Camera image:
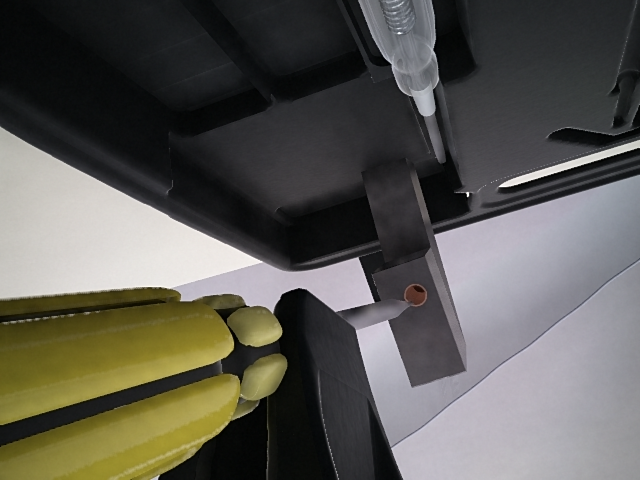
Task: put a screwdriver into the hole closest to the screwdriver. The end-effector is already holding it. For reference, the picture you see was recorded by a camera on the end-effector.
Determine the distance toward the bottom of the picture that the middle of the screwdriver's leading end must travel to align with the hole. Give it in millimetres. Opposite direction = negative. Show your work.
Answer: Leading end at (404, 304), hole at (415, 295)
Gap along the axis ≈ 6.1 mm
Pushed straight in, it lands at (406, 301)
Its miss has a component of 6.7 px toward the bottom of the picture
Scale that way ≈ 3.48 px/mm
Offset = 6.7 / 3.48 = 1.9 mm
Answer: -1.9
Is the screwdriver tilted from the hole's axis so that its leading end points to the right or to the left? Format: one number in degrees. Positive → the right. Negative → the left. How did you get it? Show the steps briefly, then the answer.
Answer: Leading end at (404, 304)
50 mm back along its center line: (339, 323)
If it were straight, that would be at (383, 342)
The difference has a component of 44.7 px to the left
At about 4.83 px/mm, that's 44.7 / 4.83 = 9.3 mm
Its rear end leans asin(9.3 / 50) = 11° that way, so its leading end points to the right
Answer: 11
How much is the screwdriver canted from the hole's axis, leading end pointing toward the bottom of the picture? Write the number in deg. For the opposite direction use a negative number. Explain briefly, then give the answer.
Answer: Leading end at (404, 304)
50 mm back along its center line: (339, 323)
If it were straight, that would be at (383, 342)
The difference has a component of 16.6 px toward the top of the picture
At about 4.83 px/mm, that's 16.6 / 4.83 = 3.4 mm
Its rear end leans asin(3.4 / 50) = 4° that way, so its leading end points toward the bottom of the picture
Answer: 4
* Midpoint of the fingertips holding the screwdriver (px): (288, 325)
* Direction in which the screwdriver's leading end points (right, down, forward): [0.39, 0.01, 0.92]
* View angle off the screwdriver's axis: 16°
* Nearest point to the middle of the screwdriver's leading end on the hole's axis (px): (414, 298)
